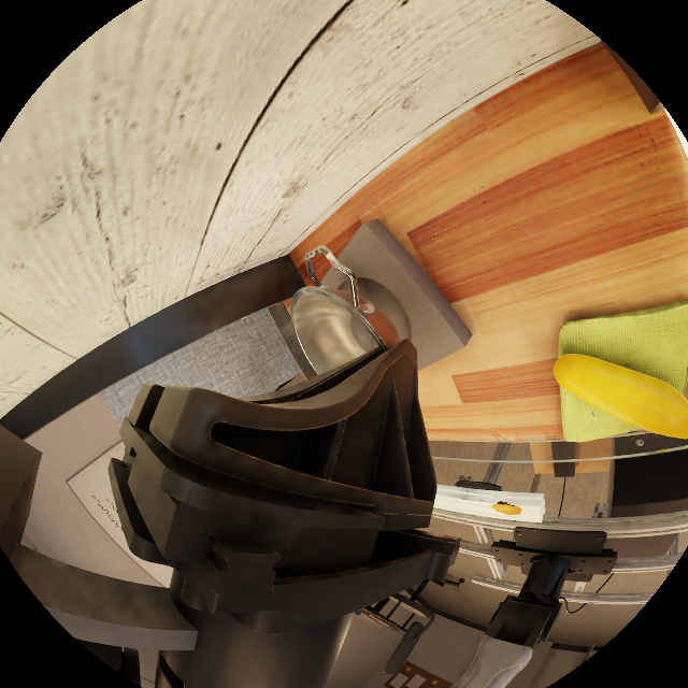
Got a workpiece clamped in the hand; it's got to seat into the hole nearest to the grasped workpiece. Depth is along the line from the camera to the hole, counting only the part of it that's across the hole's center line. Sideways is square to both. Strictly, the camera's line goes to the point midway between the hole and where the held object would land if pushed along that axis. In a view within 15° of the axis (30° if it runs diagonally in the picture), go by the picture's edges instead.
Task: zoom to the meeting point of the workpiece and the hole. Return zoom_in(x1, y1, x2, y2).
zoom_in(210, 170, 510, 470)
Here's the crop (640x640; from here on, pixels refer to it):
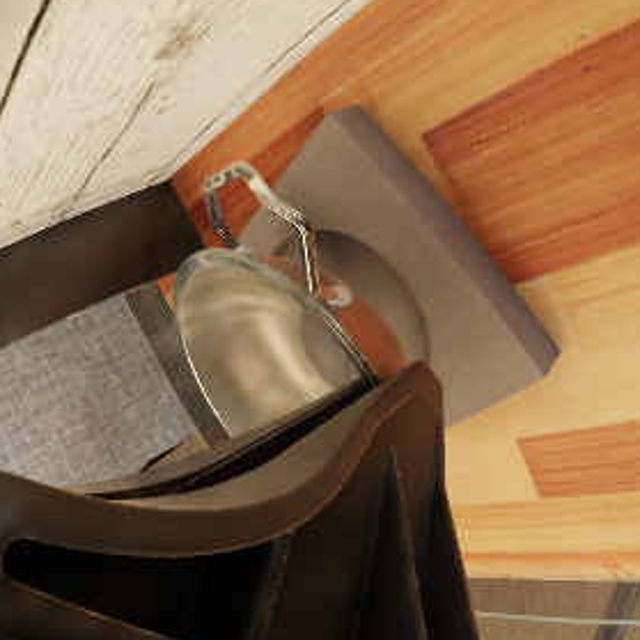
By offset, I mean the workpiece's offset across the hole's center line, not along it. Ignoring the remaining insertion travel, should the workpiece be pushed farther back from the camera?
Yes.
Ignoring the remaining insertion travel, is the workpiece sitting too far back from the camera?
No.
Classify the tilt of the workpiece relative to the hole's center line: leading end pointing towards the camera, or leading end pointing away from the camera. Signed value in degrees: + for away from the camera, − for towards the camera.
-10
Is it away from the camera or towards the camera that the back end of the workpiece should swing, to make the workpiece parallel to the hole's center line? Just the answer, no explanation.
Towards
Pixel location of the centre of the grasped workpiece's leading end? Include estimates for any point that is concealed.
(344, 354)
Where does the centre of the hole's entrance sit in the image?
(338, 328)
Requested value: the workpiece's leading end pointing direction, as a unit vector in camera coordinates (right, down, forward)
[0.71, -0.53, 0.47]
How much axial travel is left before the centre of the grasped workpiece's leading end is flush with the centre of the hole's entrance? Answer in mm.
32.5 mm
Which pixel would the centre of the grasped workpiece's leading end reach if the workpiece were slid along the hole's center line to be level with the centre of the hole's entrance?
(398, 311)
